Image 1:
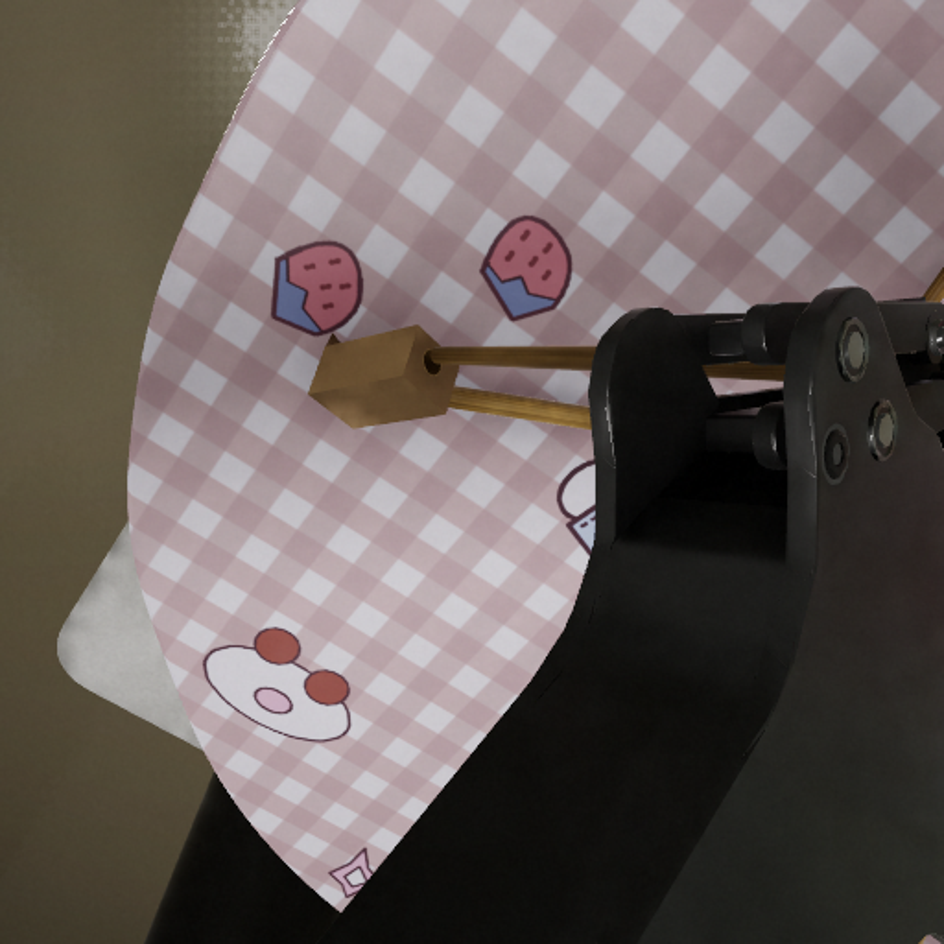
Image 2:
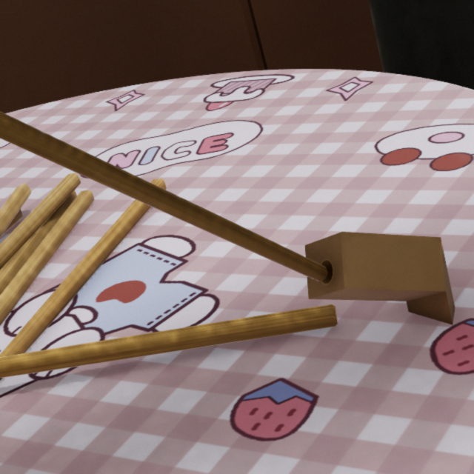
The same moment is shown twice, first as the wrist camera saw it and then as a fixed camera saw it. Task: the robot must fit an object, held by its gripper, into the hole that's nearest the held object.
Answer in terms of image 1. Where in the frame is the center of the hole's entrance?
(432, 362)
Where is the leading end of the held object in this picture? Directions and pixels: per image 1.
(435, 355)
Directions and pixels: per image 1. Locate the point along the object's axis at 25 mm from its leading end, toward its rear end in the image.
(487, 356)
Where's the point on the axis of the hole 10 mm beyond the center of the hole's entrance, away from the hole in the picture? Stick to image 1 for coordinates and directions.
(458, 356)
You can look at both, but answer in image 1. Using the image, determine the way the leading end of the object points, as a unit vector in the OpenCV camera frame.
[-0.59, -0.11, 0.80]
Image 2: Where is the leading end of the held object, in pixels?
(323, 274)
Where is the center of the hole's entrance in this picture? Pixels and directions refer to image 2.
(326, 271)
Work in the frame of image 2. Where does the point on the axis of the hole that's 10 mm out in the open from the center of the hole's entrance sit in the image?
(299, 270)
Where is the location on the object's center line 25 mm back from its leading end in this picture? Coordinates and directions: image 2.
(263, 246)
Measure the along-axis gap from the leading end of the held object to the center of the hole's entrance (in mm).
2
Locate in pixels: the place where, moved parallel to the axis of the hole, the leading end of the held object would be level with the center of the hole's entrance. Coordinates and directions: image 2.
(328, 275)
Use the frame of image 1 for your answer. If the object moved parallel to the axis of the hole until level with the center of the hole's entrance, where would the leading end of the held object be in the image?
(430, 356)
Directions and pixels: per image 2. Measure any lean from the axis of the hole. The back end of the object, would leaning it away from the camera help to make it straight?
Yes
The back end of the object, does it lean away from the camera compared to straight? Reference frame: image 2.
No
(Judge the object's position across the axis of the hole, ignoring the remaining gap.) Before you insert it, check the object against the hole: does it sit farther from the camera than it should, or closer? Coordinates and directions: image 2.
Closer
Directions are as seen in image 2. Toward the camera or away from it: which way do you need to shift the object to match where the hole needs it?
Away
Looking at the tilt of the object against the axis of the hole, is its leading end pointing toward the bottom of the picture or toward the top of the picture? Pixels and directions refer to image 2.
Down
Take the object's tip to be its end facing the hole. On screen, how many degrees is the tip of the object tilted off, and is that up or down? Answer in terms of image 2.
18°, down
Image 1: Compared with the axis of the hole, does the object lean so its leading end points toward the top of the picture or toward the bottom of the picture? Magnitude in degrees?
7 deg up
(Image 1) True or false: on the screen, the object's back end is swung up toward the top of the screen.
False
